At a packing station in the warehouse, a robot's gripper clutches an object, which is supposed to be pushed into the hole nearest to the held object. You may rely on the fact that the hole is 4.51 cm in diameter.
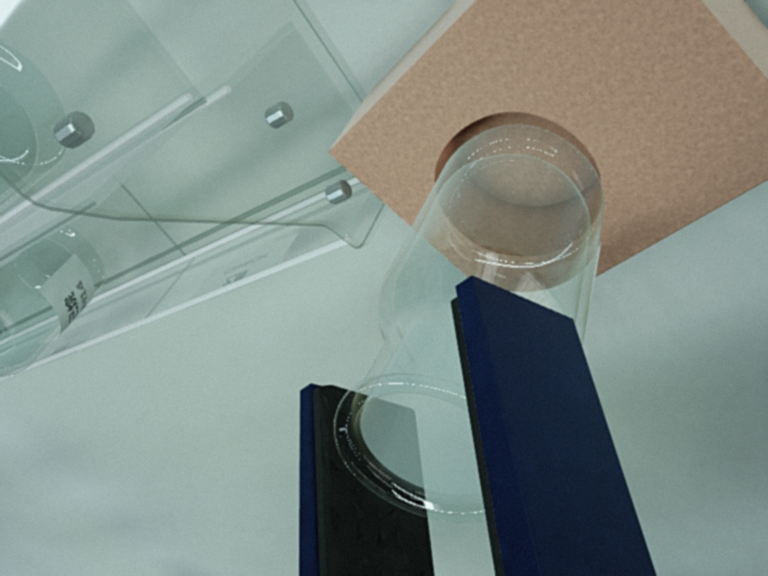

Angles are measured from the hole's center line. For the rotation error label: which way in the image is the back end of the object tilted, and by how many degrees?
Left, 2°
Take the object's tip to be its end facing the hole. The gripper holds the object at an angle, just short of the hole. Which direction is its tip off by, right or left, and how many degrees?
Right, 2 degrees
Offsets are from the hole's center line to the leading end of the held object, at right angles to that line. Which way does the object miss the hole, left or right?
right
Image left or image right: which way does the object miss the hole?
Image right
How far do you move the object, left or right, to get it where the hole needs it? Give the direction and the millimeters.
1.9 mm left
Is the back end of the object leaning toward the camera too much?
Yes
